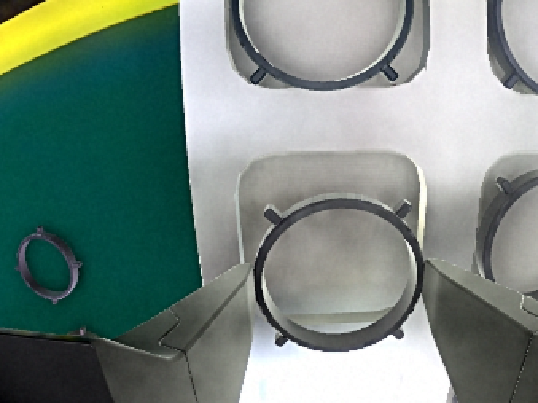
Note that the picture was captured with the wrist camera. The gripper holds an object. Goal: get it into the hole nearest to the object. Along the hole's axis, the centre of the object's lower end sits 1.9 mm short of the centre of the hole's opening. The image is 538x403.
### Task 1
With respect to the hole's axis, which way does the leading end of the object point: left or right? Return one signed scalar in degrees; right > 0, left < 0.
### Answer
0
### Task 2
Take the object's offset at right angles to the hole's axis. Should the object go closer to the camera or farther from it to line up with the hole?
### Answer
Closer
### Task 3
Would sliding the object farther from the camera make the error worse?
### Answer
Yes
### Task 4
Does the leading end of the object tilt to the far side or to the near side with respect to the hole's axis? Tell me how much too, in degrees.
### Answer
Far side, 1°
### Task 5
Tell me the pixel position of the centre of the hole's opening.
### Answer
(332, 244)
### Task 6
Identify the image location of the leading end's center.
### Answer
(338, 271)
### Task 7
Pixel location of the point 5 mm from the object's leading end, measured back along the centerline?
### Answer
(339, 279)
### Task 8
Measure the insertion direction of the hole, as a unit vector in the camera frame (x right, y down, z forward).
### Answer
[-0.04, -0.32, 0.95]
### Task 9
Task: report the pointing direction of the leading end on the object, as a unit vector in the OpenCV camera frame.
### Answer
[-0.05, -0.31, 0.95]
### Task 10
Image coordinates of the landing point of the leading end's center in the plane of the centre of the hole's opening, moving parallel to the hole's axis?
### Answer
(337, 268)
